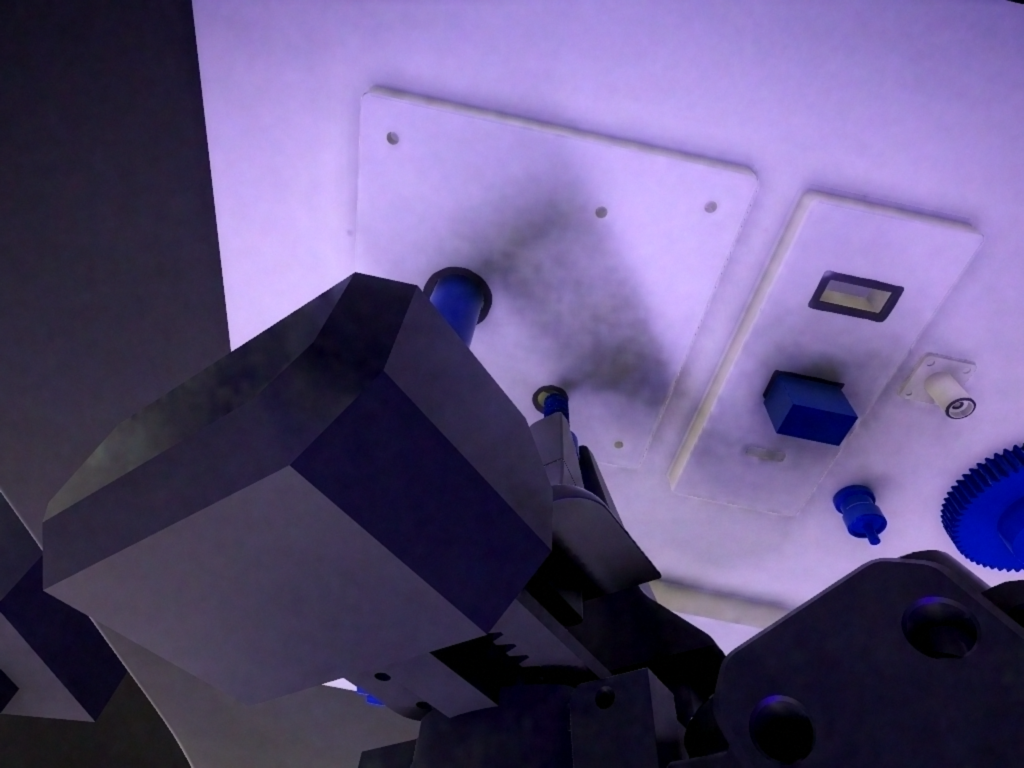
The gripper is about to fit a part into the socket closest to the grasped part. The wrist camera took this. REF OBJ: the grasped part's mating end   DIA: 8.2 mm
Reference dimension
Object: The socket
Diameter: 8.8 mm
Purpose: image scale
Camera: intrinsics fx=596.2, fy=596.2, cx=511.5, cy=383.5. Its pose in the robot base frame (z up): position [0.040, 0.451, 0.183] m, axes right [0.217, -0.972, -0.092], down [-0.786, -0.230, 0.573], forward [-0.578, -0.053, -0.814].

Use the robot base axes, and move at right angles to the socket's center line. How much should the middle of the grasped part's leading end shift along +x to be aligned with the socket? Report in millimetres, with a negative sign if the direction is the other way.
-3.8
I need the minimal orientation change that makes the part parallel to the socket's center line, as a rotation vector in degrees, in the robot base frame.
[-3, 0, 0]
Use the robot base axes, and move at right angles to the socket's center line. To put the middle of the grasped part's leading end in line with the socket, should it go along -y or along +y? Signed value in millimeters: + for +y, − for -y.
1.3
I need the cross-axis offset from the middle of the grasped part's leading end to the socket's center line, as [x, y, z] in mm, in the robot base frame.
[-3.8, 1.3, 0.0]
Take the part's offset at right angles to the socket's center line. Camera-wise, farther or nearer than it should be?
Nearer
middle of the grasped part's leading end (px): (556, 401)
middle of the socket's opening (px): (550, 400)
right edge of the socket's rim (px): (562, 401)
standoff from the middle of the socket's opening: 5.4 mm
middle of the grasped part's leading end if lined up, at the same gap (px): (549, 409)
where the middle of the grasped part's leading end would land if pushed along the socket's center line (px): (556, 392)
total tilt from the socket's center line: 3.3°
